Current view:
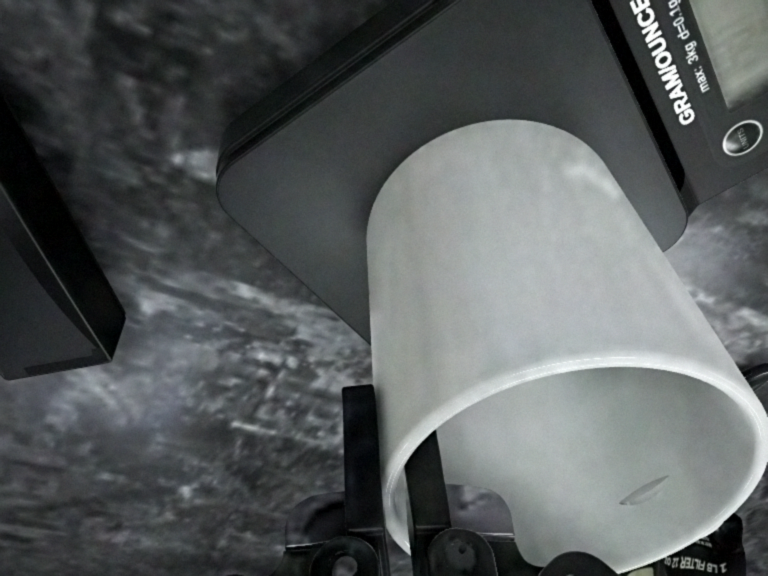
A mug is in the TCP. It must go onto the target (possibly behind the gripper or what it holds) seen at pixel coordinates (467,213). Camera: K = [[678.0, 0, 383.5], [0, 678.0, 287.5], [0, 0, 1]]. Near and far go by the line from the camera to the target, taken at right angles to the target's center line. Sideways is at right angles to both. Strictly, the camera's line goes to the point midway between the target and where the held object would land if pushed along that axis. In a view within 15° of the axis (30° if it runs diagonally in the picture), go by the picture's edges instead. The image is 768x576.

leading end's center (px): [490, 232]
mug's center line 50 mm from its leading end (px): [525, 342]
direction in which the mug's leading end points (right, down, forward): [-0.06, -0.63, 0.77]
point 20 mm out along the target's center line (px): [479, 249]
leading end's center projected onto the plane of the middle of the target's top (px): [479, 201]
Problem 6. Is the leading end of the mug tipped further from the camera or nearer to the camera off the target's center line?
further
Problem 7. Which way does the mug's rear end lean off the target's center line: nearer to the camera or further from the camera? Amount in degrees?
nearer, 3.0°
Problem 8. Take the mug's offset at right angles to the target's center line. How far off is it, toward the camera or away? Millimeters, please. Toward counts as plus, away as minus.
+3 mm
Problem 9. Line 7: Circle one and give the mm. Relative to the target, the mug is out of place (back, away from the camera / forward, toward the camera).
Forward, toward the camera, 3 mm
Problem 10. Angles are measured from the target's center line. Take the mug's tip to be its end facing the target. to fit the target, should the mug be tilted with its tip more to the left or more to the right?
left
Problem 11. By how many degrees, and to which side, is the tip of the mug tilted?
1.9° to the right
